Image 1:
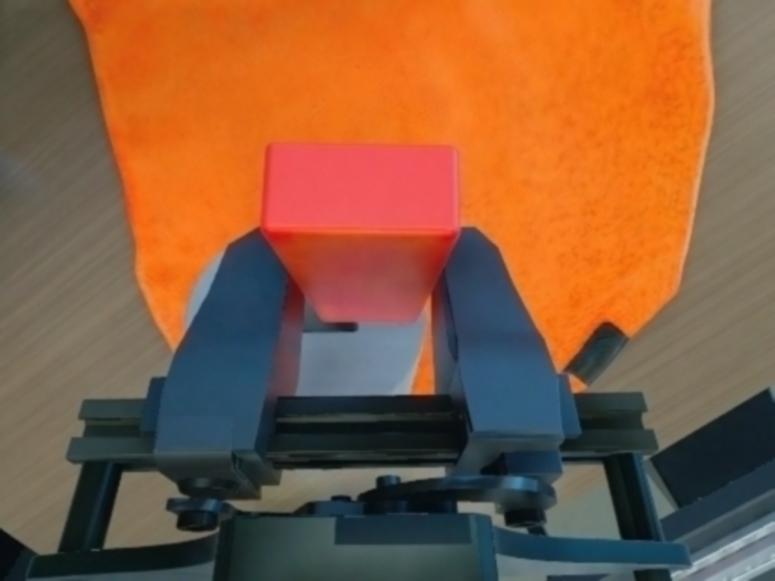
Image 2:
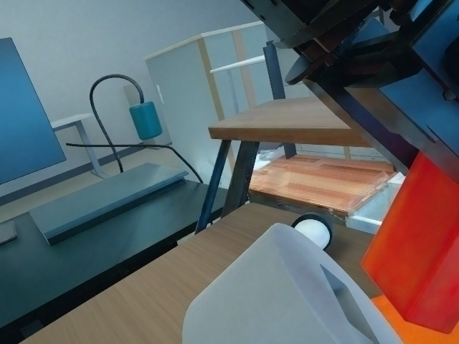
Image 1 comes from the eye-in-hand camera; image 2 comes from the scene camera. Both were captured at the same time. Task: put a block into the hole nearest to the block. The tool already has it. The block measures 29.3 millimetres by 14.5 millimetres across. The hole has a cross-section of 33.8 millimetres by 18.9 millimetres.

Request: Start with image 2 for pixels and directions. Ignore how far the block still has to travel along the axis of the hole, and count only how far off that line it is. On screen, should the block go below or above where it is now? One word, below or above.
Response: above
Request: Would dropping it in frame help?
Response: No
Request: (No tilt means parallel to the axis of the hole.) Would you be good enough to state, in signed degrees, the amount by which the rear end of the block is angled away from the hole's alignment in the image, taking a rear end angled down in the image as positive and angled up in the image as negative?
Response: -18°
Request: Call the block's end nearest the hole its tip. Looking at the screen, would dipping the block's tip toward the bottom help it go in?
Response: No
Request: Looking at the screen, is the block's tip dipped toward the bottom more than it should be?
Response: Yes
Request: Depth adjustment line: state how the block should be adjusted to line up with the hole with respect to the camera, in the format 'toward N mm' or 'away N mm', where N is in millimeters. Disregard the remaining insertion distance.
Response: away 20.2 mm
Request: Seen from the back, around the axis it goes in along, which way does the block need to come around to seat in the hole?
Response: Counterclockwise
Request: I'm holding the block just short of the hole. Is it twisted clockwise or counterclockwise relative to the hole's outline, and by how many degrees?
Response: Clockwise, 3 degrees.
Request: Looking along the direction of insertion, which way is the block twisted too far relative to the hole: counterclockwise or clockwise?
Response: clockwise
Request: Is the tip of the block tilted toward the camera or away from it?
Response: away
